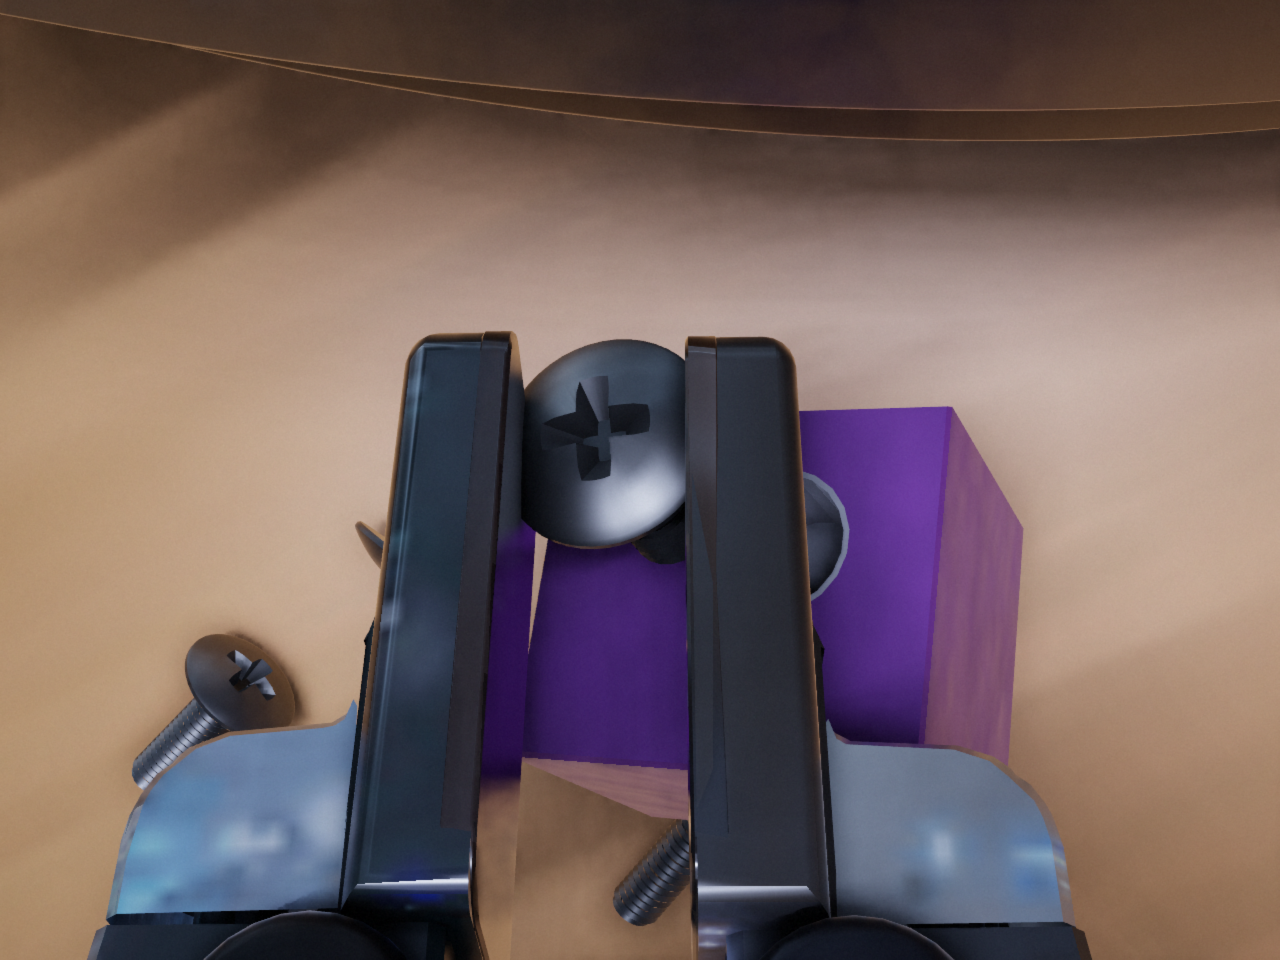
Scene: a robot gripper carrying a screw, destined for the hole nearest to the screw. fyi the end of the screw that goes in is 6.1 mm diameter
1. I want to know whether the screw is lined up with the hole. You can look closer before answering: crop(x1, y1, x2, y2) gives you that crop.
crop(510, 250, 970, 710)
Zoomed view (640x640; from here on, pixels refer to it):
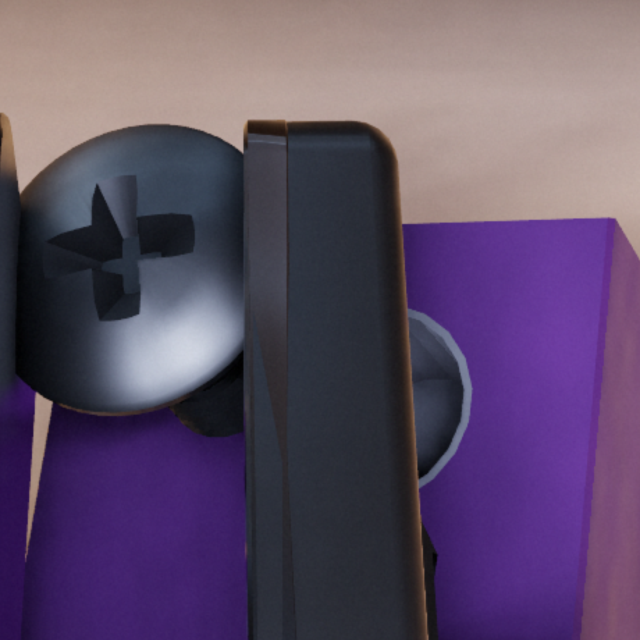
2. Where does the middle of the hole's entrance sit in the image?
[367, 404]
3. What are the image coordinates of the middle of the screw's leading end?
[230, 391]
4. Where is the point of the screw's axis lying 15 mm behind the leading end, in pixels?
[139, 274]
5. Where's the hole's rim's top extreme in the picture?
[364, 312]
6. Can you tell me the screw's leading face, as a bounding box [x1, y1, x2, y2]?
[176, 338, 285, 444]
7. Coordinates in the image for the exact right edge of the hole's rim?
[464, 390]
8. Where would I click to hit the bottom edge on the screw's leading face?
[230, 445]
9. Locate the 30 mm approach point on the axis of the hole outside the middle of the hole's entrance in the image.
[133, 175]
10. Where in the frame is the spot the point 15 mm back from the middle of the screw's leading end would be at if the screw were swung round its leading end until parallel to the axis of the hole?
[110, 288]
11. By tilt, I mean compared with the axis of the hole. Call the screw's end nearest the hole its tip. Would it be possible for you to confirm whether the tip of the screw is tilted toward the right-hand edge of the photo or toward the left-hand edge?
It is tilted toward the left-hand edge.
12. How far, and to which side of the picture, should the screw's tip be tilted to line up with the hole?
6° to the right
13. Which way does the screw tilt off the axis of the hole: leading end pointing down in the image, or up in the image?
Down
